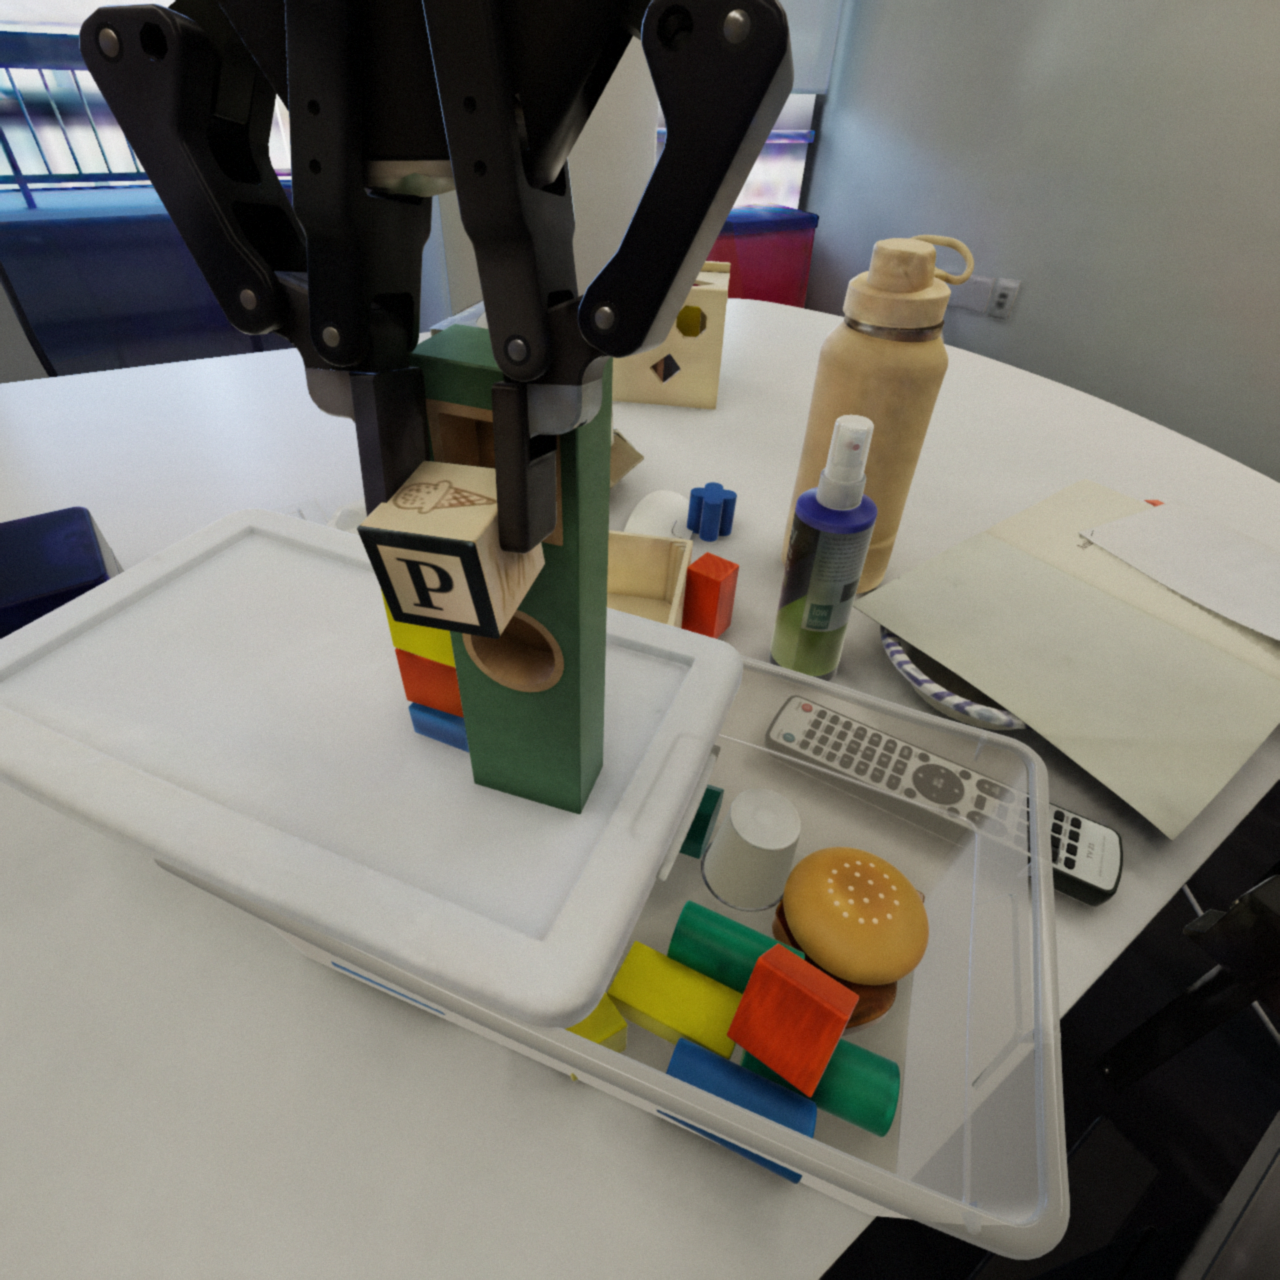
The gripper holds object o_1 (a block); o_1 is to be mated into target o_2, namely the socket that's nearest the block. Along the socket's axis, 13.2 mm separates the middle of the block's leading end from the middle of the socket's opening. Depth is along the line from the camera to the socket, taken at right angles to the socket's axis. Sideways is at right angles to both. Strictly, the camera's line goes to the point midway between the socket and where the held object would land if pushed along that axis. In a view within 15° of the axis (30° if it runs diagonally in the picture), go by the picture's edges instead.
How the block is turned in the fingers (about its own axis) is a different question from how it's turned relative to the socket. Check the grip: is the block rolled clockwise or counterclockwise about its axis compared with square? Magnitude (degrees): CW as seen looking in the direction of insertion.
1.4° counterclockwise

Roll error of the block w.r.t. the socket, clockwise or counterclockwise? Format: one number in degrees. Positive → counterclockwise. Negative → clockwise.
4.8

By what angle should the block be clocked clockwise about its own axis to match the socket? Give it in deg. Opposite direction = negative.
4.8

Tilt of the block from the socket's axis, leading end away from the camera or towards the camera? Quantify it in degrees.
3.0° towards

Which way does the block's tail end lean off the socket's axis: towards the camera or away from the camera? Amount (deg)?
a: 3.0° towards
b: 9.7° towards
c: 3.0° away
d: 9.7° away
c

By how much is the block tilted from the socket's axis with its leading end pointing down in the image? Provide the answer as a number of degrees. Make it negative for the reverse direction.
-3.8

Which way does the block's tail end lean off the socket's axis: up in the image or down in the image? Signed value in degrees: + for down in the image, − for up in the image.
3.8

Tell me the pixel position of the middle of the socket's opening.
(496, 475)

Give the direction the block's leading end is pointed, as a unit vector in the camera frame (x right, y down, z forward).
[0.29, -0.67, 0.68]

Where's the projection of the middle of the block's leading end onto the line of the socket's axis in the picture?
(473, 497)

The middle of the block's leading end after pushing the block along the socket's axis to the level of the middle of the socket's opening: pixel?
(508, 490)

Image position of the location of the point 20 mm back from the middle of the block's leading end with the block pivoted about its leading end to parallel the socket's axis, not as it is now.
(448, 552)

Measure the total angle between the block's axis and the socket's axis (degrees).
4.8
